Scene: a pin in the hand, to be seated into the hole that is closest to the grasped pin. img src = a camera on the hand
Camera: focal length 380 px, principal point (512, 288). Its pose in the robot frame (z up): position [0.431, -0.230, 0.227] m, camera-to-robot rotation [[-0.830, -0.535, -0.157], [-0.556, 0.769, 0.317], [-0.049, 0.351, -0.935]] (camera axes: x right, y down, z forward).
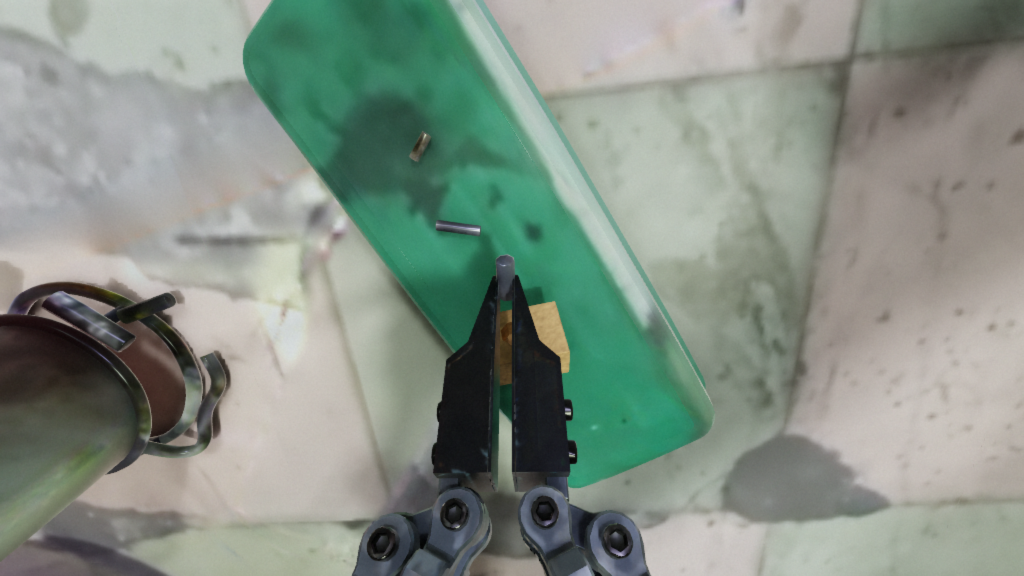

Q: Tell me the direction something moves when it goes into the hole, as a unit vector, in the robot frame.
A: [-0.53, 0.66, -0.54]
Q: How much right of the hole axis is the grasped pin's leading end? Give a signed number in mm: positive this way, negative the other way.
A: -0.5
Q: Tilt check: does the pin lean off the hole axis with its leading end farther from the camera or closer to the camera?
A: Closer
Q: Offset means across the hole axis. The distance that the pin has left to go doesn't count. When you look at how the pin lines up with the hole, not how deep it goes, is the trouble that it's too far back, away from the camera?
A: No
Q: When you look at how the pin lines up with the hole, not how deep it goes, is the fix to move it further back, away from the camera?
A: Yes
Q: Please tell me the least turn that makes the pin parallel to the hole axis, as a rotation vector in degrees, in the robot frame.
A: [-6, -2, 4]
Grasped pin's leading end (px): (506, 295)
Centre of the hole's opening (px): (515, 332)
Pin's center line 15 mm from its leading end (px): (505, 261)
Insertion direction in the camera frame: [0.10, 0.60, 0.79]
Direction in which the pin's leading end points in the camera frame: [0.02, 0.68, 0.73]
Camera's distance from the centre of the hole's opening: 15.0 cm
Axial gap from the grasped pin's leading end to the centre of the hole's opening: 28.8 mm
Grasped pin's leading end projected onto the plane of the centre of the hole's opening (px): (514, 338)
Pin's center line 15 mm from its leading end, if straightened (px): (501, 265)
